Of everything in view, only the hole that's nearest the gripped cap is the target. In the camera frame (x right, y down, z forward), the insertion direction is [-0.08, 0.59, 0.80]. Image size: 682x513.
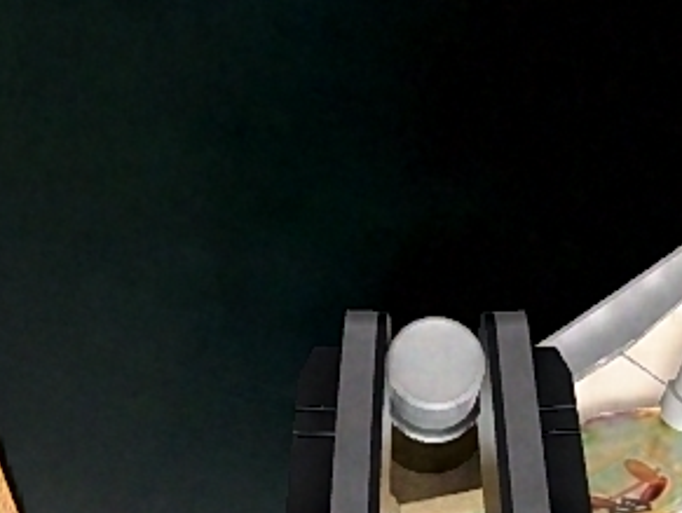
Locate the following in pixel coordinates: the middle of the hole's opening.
(430, 421)
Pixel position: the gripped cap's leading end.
(433, 393)
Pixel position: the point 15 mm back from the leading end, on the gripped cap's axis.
(435, 368)
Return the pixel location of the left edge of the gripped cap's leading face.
(382, 389)
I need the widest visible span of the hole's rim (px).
110 px
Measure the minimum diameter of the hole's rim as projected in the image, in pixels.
101 px
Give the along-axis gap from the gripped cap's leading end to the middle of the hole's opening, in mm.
14.2 mm
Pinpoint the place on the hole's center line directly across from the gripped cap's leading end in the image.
(431, 395)
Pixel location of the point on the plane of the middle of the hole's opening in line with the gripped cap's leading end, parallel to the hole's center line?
(431, 420)
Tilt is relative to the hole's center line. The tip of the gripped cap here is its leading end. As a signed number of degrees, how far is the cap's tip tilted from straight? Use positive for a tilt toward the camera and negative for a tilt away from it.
-7.6°
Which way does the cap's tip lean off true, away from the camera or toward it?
Away
